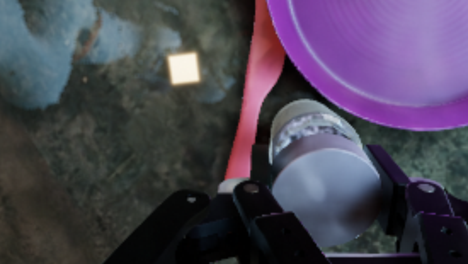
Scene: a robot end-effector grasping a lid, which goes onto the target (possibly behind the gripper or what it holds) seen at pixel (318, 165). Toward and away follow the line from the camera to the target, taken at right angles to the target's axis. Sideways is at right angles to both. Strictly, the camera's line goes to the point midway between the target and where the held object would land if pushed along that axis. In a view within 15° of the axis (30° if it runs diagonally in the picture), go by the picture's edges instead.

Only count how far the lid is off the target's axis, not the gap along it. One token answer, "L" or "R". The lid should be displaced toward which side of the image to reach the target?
R
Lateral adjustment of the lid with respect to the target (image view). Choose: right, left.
Right
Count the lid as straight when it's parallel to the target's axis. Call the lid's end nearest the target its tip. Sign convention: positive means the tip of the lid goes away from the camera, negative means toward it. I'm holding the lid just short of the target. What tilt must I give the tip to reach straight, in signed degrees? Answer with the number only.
13.6
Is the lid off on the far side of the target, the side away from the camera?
Yes
